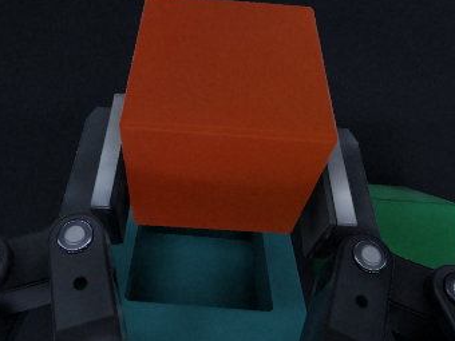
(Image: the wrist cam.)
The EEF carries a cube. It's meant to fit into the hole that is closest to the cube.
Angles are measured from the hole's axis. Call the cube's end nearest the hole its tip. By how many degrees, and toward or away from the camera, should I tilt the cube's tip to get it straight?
20 degrees, toward the camera.

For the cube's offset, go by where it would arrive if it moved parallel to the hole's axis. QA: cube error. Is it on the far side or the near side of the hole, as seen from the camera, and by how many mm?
Far side, 3.1 mm
